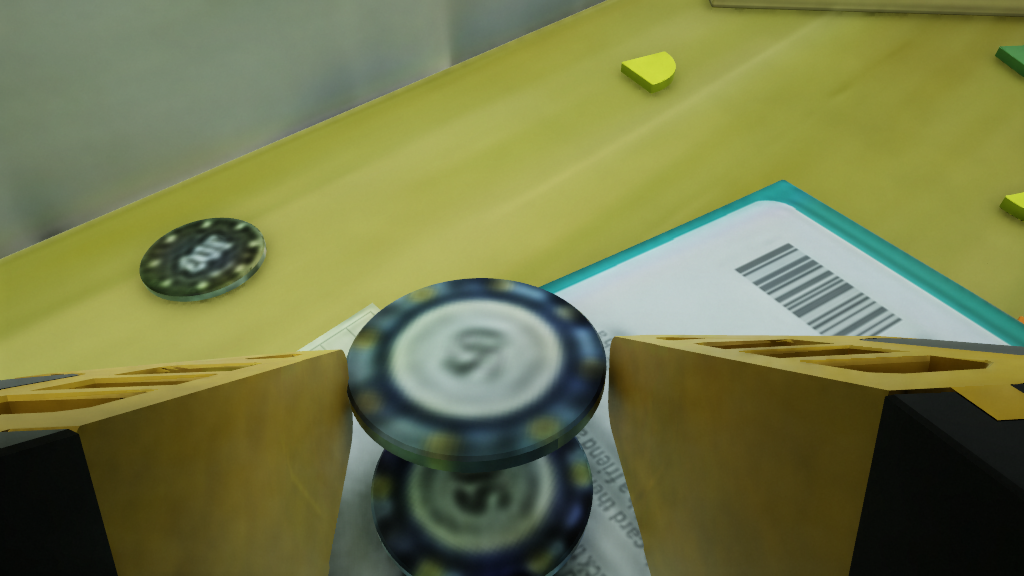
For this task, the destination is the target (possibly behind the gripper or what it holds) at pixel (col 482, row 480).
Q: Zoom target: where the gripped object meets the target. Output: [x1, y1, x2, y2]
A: [230, 126, 680, 576]
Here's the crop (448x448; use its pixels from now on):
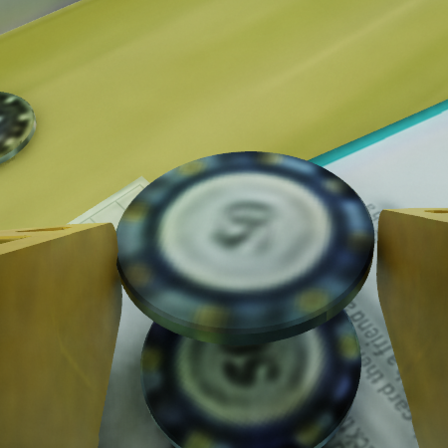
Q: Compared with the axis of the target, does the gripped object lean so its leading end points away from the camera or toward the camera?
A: Toward
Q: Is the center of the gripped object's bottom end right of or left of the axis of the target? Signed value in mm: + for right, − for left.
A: 0.6
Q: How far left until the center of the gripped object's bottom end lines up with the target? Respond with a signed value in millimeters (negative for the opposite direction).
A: 0.6
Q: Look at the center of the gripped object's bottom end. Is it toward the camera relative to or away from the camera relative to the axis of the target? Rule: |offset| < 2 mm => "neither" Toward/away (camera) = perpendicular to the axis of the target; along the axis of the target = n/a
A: Away
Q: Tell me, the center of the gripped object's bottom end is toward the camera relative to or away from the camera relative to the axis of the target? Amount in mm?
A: 4.1 mm away
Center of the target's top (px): (250, 352)
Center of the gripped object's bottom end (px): (245, 241)
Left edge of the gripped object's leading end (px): (117, 251)
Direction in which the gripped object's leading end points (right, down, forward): [0.01, 0.79, 0.61]
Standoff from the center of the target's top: 26.5 mm
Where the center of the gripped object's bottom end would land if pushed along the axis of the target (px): (252, 332)
